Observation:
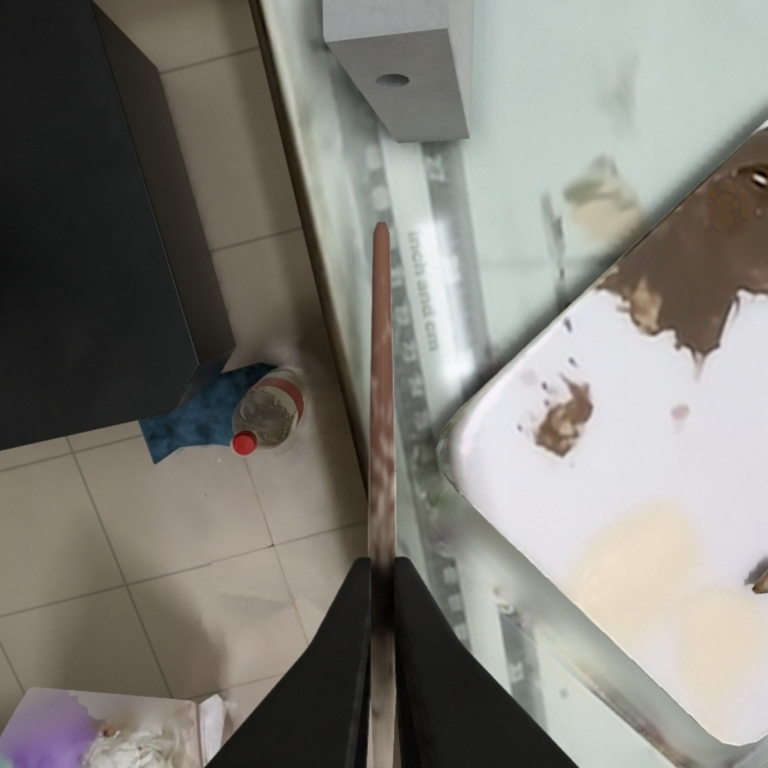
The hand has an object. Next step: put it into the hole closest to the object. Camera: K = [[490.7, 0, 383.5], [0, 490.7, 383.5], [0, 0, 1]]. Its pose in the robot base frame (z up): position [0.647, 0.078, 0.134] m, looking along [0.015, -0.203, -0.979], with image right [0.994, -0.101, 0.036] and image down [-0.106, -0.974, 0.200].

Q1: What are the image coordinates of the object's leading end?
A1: [381, 222]

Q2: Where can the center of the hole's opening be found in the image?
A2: [392, 80]

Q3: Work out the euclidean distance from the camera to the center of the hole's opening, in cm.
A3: 10.1 cm

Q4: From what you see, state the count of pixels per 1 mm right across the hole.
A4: 5.7

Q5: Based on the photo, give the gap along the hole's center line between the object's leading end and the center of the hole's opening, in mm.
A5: 23 mm

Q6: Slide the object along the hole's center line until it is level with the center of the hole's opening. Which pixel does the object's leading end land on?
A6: [380, 84]

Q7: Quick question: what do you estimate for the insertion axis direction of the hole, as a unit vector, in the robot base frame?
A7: [0.10, 1.00, 0.00]

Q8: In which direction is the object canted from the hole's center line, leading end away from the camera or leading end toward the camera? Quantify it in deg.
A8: away, 1°

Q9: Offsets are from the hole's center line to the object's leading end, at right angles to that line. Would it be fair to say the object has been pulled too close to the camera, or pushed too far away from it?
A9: pushed

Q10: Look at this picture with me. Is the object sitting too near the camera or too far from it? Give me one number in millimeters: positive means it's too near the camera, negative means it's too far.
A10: -2 mm

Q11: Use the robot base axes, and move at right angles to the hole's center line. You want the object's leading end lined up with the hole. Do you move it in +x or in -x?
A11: +x

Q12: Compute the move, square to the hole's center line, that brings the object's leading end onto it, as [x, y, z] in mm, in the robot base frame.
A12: [2.0, -0.2, 1.8]
